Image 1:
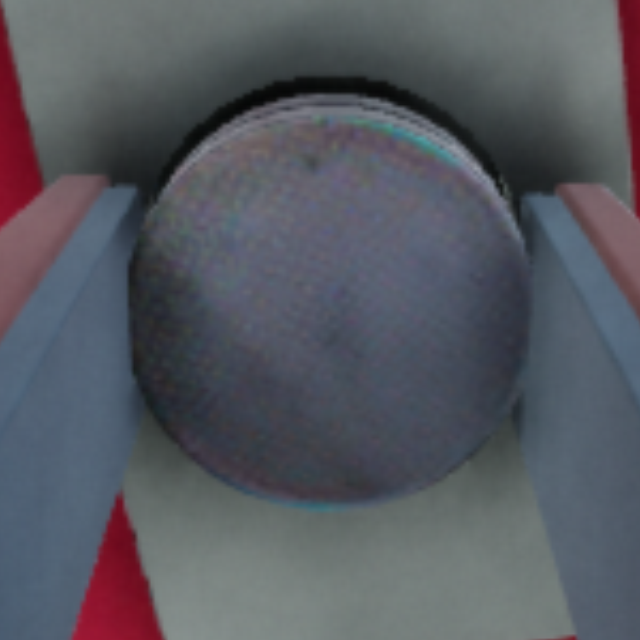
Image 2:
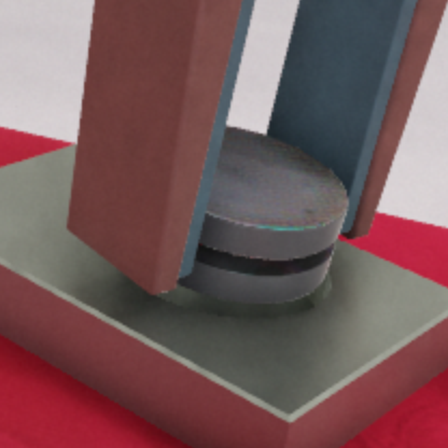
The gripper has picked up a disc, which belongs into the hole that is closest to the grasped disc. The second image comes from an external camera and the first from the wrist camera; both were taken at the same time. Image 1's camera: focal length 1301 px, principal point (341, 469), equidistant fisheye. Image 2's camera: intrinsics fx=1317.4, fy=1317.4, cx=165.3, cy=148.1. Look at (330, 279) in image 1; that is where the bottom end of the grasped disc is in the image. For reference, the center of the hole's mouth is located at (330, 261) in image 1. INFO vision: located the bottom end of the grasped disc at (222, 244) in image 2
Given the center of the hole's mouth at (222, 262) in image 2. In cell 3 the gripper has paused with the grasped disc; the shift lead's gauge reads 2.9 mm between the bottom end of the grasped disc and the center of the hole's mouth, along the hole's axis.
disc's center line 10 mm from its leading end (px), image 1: (330, 313)
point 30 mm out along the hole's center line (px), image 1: (333, 413)
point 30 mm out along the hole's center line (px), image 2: (255, 82)
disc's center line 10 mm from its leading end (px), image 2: (238, 188)
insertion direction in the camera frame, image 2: [-0.15, 0.92, 0.37]
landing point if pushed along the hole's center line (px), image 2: (219, 260)
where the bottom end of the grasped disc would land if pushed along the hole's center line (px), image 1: (330, 268)
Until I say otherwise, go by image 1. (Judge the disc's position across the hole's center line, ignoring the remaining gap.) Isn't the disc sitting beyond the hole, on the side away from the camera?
Yes
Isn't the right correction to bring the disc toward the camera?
Yes
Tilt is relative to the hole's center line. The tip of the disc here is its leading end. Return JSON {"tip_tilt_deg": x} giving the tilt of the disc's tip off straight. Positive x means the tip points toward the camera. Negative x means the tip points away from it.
{"tip_tilt_deg": -6}
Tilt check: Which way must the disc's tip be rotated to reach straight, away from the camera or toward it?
The tip must be rotated 6° toward the camera.
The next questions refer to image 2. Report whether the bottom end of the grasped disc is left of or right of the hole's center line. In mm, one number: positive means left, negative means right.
0.5
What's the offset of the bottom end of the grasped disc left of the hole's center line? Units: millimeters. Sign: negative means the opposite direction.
0.5
